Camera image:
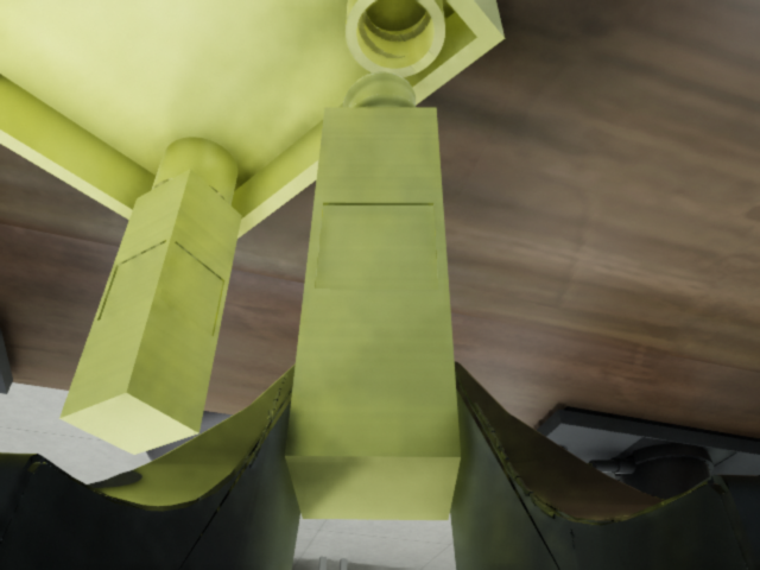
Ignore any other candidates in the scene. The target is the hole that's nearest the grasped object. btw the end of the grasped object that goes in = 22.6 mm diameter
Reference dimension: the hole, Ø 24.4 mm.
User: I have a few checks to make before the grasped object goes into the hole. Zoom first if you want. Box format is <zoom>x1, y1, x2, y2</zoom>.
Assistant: <zoom>270, 0, 620, 350</zoom>
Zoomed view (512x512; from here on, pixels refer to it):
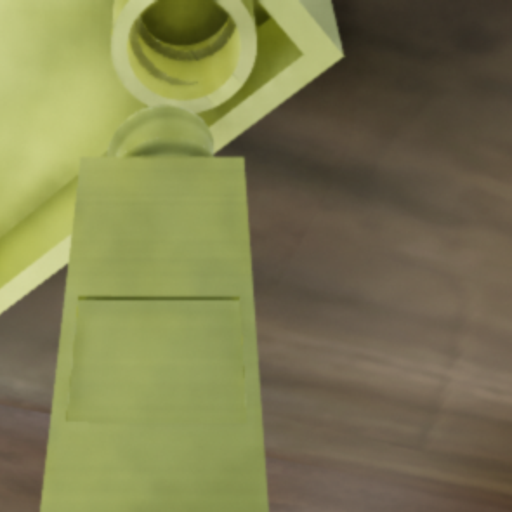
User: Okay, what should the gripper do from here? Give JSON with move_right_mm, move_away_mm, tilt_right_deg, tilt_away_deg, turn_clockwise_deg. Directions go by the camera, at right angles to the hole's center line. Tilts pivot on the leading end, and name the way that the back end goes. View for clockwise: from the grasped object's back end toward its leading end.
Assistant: {"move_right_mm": 4.3, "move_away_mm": -9.1, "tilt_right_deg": 1, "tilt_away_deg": 0, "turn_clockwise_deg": 0}
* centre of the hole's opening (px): [183, 49]
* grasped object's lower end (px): [165, 144]
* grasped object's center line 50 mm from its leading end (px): [161, 310]
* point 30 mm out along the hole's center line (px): [185, 127]
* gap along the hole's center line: 22.3 mm
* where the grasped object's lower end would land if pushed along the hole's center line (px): [165, 87]
